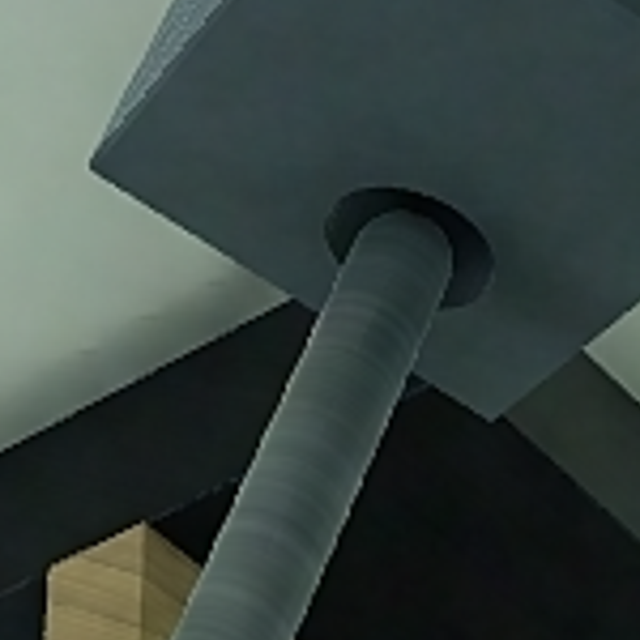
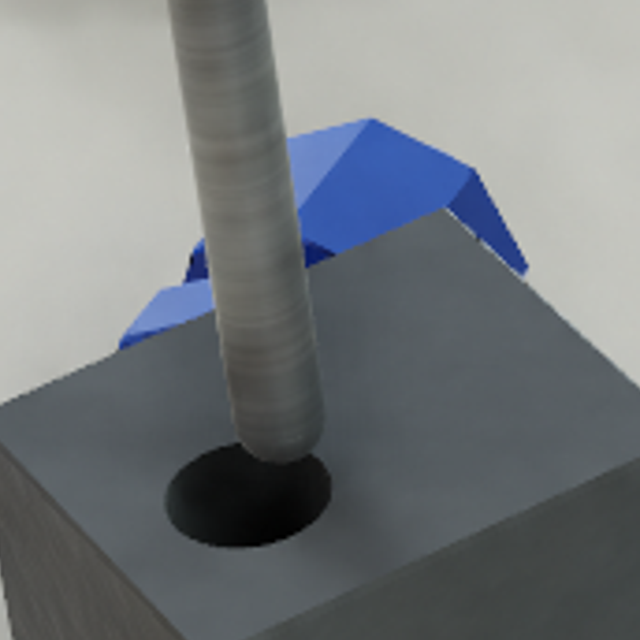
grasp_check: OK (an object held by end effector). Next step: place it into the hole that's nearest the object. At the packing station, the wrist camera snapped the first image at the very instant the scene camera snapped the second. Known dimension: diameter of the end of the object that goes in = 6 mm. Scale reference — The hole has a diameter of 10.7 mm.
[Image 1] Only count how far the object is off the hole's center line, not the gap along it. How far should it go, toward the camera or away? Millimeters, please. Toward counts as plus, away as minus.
-4 mm
